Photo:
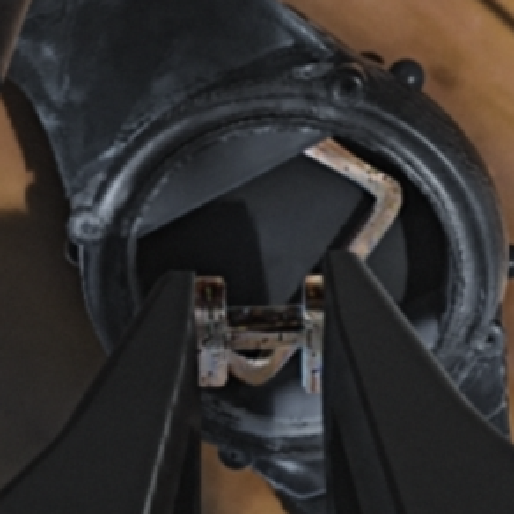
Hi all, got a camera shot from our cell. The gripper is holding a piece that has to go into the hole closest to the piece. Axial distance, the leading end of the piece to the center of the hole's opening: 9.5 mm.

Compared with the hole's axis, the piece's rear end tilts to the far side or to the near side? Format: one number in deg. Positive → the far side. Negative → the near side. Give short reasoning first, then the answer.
If it were straight, the piece would be seen about 27° from end-on
It's seen about 46° from end-on
Its rear end leans 46 - 27 = 19° to the far side, so its leading end points to the near side
So: 19
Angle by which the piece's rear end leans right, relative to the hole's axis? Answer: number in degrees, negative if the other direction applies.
9
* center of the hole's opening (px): (286, 287)
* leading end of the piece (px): (264, 323)
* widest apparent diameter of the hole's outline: 332 px
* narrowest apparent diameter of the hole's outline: 300 px
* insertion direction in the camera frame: [0.09, -0.28, 0.96]
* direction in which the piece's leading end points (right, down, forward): [-0.01, -0.59, 0.81]
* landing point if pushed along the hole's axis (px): (272, 284)
